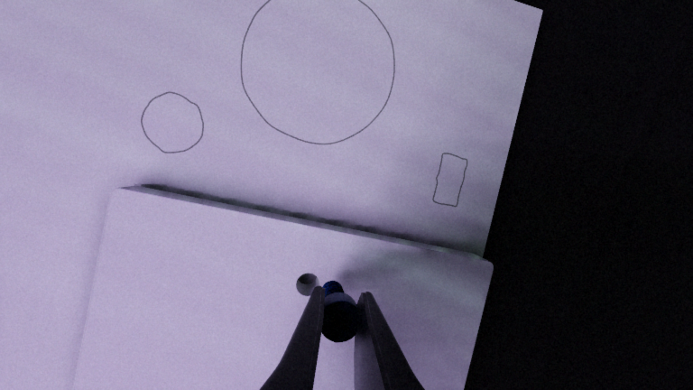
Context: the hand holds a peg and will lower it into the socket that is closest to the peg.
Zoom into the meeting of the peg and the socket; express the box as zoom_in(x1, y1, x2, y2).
zoom_in(240, 240, 370, 370)
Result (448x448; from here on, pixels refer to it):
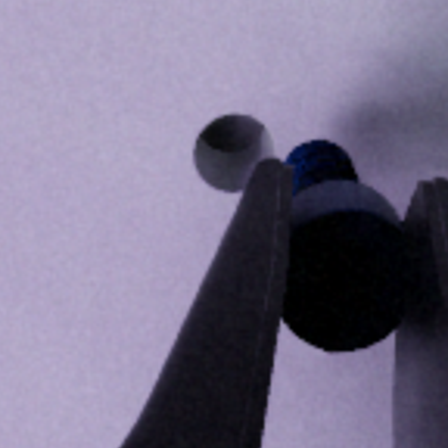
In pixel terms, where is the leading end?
[316, 174]
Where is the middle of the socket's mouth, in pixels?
[234, 153]
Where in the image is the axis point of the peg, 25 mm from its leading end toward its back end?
[342, 268]
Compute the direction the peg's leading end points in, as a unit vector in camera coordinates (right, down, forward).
[-0.13, -0.05, 0.99]
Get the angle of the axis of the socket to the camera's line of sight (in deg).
19°
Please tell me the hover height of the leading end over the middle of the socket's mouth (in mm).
9.3 mm
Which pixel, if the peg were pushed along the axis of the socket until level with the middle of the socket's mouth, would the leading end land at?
[308, 146]
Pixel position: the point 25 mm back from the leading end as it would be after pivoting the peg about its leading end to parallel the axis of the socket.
[346, 276]
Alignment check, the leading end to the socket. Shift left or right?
left
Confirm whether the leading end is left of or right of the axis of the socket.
right
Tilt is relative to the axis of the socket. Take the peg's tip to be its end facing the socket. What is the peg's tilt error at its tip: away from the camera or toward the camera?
The tip is off by 2° away from the camera.
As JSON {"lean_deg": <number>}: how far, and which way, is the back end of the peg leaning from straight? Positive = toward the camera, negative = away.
{"lean_deg": 2}
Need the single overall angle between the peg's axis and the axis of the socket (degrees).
2°
